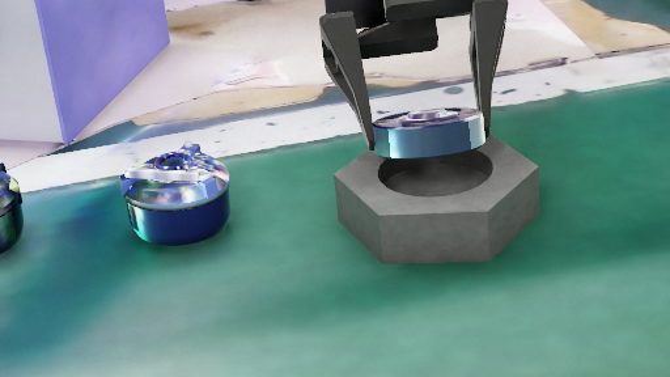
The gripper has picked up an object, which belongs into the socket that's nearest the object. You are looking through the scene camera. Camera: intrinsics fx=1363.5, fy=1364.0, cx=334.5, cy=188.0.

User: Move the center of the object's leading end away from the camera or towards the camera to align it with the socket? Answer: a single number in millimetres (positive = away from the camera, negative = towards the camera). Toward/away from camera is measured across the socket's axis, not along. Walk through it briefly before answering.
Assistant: Lower end at (430, 149), socket at (435, 169)
Gap along the axis ≈ 10.3 mm
Pushed straight in, it lands at (431, 164)
Its miss has a component of 5.3 px away from the camera
Scale that way ≈ 0.77 px/mm
Offset = 5.3 / 0.77 = 6.9 mm
So: -6.9
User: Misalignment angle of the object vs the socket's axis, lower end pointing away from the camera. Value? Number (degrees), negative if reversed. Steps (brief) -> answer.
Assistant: Lower end at (430, 149)
20 mm back along its center line: (426, 115)
If it were straight, that would be at (428, 118)
The difference has a component of 3.9 px away from the camera
At about 0.72 px/mm, that's 3.9 / 0.72 = 5.4 mm
Its back end leans asin(5.4 / 20) = 16° that way, so its lower end points towards the camera
So: -16
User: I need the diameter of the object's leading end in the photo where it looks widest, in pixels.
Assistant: 110
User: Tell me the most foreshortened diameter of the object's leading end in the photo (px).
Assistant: 20
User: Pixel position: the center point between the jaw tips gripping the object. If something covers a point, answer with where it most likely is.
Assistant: (429, 140)
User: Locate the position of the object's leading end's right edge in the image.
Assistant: (485, 143)
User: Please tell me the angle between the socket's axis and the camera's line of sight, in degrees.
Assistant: 63
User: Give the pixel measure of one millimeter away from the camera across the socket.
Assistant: 0.8
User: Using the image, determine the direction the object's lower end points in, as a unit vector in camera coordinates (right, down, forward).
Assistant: [0.11, 0.97, 0.20]
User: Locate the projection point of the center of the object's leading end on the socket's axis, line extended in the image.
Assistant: (434, 153)
